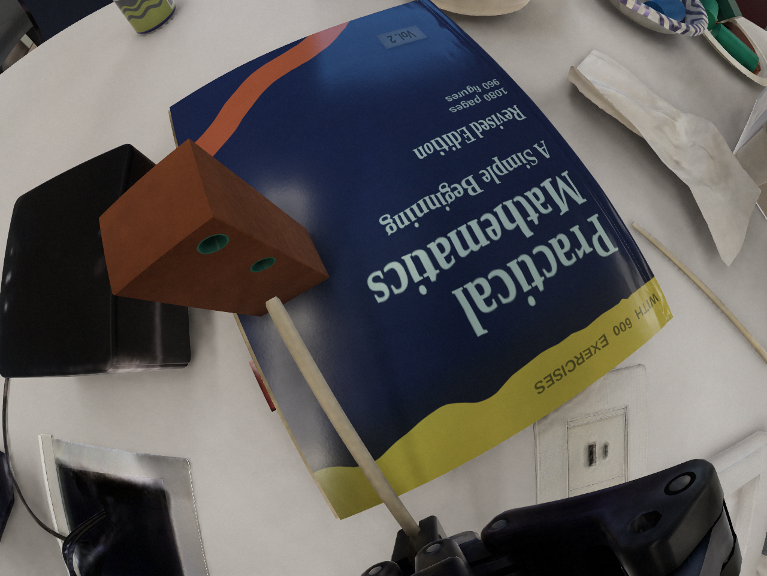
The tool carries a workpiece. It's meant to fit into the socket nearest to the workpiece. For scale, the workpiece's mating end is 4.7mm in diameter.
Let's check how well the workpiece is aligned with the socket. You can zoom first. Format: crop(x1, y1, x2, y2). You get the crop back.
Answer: crop(190, 230, 370, 410)
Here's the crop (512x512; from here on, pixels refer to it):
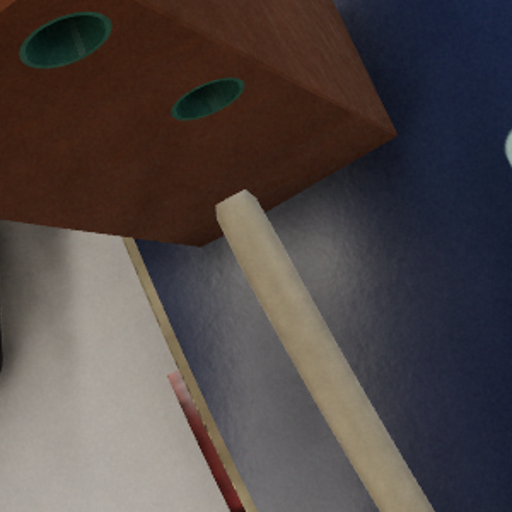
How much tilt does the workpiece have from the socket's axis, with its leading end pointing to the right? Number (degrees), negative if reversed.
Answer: -4
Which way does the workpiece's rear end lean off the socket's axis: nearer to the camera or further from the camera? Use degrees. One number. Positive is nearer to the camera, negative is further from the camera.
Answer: -17
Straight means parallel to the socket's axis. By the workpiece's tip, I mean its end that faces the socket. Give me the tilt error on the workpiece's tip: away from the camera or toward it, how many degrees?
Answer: Toward the camera, 17°
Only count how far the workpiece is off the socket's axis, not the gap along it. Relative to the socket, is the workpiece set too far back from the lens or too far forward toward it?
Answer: Too far forward toward the lens, 4.8 mm.
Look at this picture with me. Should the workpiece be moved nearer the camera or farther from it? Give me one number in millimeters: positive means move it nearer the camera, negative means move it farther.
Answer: -4.8 mm
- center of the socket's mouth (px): (208, 99)
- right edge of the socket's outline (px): (240, 85)
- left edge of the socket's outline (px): (175, 113)
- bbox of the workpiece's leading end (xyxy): [210, 186, 250, 207]
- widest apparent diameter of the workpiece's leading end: 45 px
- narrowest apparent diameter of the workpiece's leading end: 1 px
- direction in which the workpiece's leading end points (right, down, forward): [-0.45, -0.89, -0.11]
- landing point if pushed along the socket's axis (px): (185, 89)
